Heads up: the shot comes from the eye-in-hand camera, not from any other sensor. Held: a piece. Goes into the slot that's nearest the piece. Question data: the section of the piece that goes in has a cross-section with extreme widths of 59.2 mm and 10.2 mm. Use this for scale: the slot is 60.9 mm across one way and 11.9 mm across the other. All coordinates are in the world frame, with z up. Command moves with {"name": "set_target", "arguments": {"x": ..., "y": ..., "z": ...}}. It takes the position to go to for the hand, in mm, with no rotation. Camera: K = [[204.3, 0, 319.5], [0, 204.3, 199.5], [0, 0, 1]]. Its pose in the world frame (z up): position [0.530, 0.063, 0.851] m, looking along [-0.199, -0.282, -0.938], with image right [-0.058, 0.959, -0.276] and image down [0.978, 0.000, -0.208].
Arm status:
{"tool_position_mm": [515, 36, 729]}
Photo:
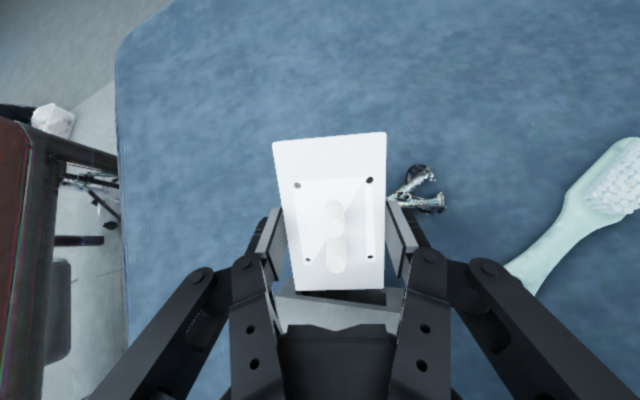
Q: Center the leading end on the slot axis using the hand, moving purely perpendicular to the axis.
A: {"name": "set_target", "arguments": {"x": 517, "y": 37, "z": 732}}
